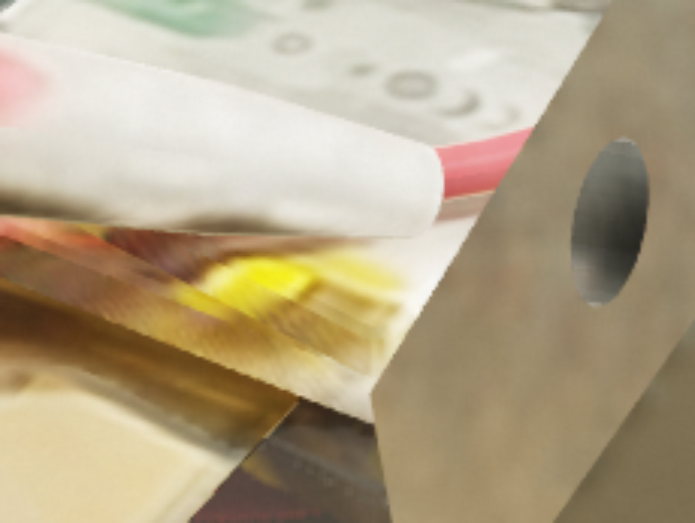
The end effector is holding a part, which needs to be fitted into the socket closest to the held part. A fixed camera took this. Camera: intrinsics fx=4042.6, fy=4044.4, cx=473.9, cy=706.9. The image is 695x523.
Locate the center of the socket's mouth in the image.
(609, 222)
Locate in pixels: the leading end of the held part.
(415, 191)
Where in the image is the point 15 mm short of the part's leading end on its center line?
(214, 159)
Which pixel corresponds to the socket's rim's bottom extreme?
(593, 306)
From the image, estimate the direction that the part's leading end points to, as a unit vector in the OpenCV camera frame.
[0.81, 0.05, 0.59]
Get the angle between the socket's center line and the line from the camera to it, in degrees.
65
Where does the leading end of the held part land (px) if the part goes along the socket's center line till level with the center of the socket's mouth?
(610, 227)
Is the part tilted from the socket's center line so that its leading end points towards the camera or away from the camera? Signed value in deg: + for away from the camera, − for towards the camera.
12
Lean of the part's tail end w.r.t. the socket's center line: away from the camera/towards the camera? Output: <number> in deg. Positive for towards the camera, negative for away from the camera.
12
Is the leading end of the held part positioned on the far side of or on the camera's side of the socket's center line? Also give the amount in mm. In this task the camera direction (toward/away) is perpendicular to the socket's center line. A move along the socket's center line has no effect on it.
0.3 mm to the camera's side
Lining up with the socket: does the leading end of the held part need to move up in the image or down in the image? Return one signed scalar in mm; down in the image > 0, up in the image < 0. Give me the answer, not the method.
-0.3
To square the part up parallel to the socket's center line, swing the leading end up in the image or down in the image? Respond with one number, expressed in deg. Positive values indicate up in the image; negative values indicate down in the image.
-1
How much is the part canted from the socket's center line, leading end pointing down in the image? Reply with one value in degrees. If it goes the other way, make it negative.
-1
